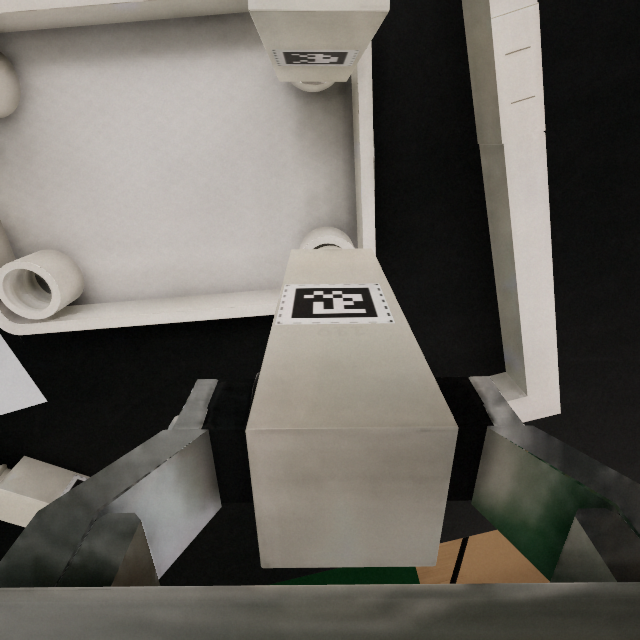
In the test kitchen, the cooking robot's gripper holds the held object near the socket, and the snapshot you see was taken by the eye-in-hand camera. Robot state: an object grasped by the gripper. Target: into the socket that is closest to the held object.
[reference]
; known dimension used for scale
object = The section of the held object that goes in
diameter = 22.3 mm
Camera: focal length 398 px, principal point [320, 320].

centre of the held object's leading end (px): [329, 267]
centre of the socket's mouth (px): [327, 266]
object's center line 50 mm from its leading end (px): [333, 312]
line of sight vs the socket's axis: 16°
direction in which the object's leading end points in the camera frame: [0.00, -0.41, 0.91]
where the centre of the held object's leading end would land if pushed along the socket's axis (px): [326, 249]
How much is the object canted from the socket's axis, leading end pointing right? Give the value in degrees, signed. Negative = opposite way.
2
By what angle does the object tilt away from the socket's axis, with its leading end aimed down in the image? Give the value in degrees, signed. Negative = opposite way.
-1
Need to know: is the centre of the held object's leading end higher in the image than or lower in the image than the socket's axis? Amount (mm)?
higher, 8.9 mm
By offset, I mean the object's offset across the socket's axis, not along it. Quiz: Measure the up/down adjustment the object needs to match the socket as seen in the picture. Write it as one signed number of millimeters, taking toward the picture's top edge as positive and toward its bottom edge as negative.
-8.9 mm
